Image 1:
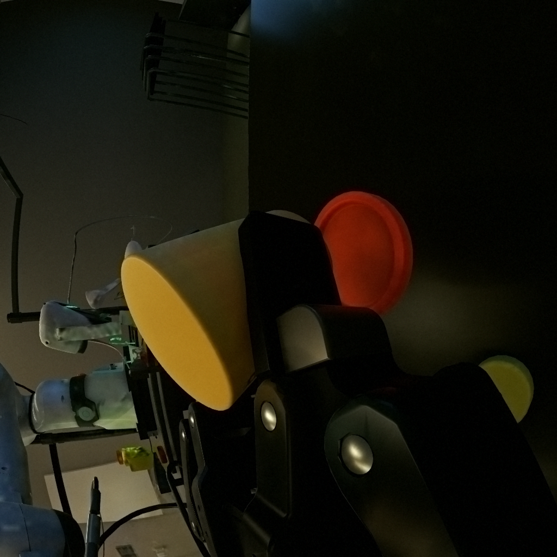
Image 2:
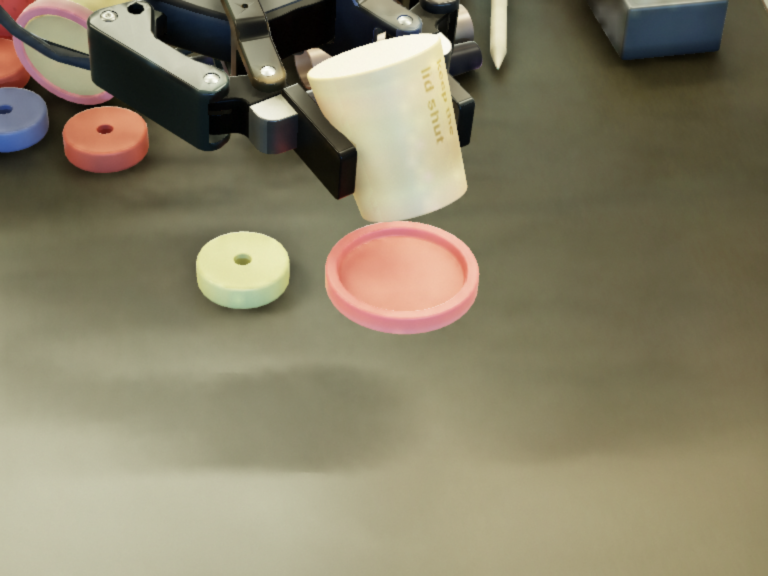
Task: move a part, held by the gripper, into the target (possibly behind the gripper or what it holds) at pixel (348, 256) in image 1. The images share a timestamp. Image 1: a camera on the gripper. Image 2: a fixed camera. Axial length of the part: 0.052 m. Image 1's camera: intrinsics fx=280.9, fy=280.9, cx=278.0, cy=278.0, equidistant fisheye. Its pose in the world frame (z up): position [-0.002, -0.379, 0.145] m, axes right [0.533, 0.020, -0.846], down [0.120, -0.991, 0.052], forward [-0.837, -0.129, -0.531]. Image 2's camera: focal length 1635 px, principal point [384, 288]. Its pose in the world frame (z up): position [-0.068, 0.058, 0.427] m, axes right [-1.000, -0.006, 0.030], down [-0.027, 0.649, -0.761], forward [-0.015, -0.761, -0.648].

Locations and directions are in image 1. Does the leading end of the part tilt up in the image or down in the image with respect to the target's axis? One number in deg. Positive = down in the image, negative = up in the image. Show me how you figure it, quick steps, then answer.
Leading end at [287, 260]
50 mm back along its center line: [173, 335]
If it were straight, that would be at [143, 264]
The difference has a component of 66.7 px down in the image
At about 3.67 px/mm, that's 66.7 / 3.67 = 18.2 mm
Its back end leans asin(18.2 / 50) = 21° that way, so its leading end points up in the image
Answer: -21
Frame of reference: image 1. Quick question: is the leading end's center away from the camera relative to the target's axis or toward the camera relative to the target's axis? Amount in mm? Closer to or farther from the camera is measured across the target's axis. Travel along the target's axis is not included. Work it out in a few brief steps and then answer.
Image 1: leading end at [287, 260], target at [348, 256]
Image 2: leading end at [414, 201], target at [402, 267]
Let g be the gap along the axis, d the offset away from image 1's camera, and s the offset downward in image 1
s ≈ 1.3 mm
In image 1 it looks 21.7 mm out along the axis: 0.69 g + 0.72 d - 0.01 s = 21.7
In image 2 it looks 3.1 mm across the axis (right is positive): 0.99 d - 0.1 s = 3.1
Solving: g = 28.1 mm, d = 3.3 mm
Answer: away, 3.3 mm
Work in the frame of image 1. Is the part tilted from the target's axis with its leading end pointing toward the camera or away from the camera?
away
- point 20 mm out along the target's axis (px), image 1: [310, 256]
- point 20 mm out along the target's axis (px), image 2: [404, 222]
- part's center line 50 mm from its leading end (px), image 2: [375, 62]
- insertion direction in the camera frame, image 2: [-0.03, 0.76, 0.65]
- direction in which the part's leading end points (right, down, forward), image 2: [0.27, 0.91, 0.32]
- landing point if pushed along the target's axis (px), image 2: [411, 265]
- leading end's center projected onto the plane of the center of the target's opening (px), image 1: [342, 259]
